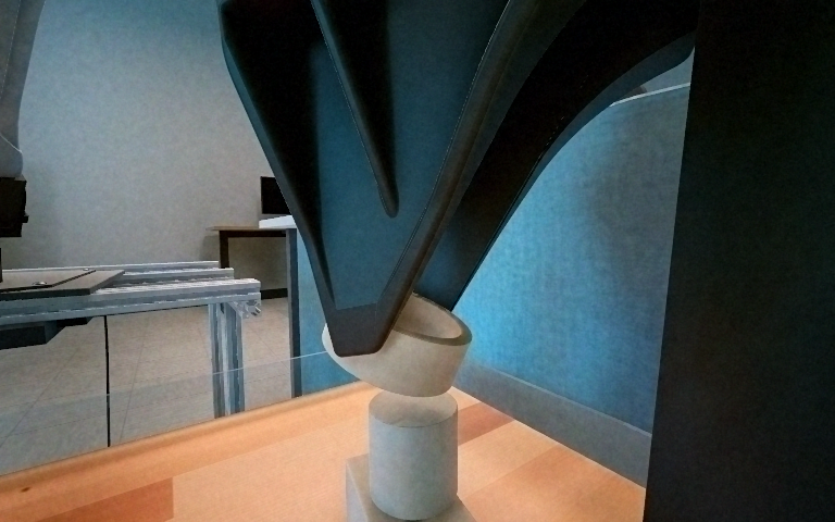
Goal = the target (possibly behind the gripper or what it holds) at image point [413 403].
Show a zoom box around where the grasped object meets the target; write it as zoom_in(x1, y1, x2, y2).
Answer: zoom_in(290, 250, 550, 510)
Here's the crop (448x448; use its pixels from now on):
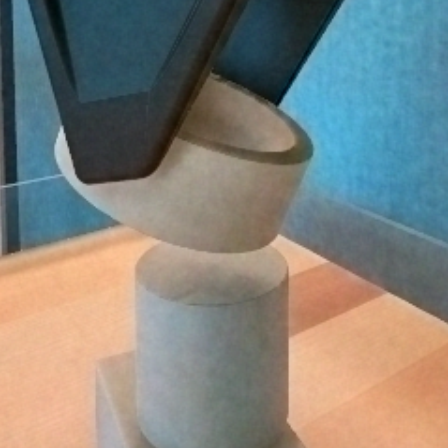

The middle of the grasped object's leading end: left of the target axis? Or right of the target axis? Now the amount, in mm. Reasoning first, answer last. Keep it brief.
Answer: Leading end at (170, 179), target at (211, 263)
Gap along the axis ≈ 19.4 mm
Pushed straight on, it lands at (171, 289)
Its miss has a component of 40.4 px left
Scale that way ≈ 5.56 px/mm
Offset = 40.4 / 5.56 = 7.3 mm
So: Left, 7.3 mm

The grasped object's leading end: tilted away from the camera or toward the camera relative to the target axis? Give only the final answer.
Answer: Away

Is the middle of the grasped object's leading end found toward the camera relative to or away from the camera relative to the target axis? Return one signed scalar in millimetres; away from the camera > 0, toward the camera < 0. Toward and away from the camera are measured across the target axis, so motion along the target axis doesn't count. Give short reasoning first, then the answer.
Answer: Leading end at (170, 179), target at (211, 263)
Gap along the axis ≈ 19.4 mm
Pushed straight on, it lands at (171, 289)
Its miss has a component of 24.9 px toward the camera
Scale that way ≈ 2.72 px/mm
Offset = 24.9 / 2.72 = 9.2 mm
So: -9.2

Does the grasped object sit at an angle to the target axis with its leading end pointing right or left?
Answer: Left

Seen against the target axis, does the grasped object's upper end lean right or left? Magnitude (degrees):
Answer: Right, 22 deg

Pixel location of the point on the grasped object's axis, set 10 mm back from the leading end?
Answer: (191, 127)

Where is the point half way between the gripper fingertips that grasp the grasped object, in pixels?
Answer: (192, 150)

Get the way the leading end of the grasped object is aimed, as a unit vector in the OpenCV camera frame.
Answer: [-0.37, 0.92, 0.15]

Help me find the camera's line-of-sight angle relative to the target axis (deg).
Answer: 64 deg

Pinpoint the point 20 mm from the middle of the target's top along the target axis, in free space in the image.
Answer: (210, 159)

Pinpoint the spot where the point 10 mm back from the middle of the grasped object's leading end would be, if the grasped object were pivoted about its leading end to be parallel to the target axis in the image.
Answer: (169, 121)

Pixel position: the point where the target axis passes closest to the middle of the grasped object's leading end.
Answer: (210, 162)
